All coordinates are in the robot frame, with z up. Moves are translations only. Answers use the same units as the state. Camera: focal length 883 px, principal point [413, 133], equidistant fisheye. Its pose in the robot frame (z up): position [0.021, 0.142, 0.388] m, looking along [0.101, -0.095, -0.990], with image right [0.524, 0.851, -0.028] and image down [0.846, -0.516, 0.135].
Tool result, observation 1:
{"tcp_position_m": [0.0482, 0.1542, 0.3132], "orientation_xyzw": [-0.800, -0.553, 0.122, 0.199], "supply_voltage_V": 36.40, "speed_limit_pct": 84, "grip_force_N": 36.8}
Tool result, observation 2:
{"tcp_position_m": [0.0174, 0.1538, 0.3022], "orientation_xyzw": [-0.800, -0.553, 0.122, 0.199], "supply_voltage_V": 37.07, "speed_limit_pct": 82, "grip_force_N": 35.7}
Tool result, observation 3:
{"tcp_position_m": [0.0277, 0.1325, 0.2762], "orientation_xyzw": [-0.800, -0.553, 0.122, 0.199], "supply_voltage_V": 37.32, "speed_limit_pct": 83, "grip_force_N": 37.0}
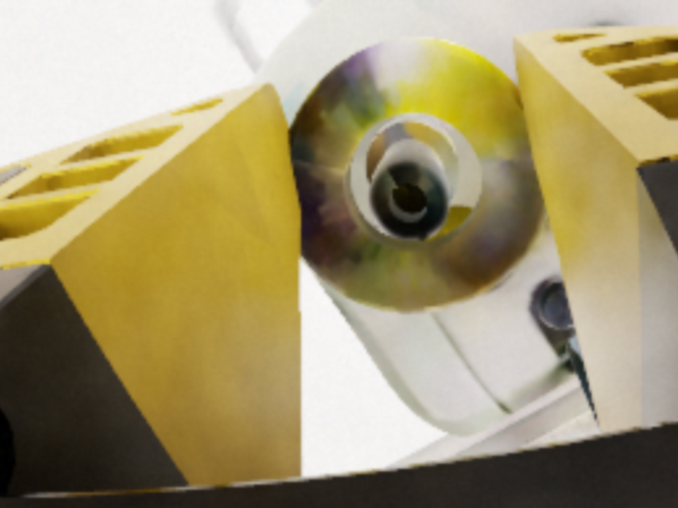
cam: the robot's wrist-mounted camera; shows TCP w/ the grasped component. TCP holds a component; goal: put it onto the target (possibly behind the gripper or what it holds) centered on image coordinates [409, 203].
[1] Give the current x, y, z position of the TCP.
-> [0.0277, 0.1325, 0.2762]
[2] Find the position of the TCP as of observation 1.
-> [0.0482, 0.1542, 0.3132]
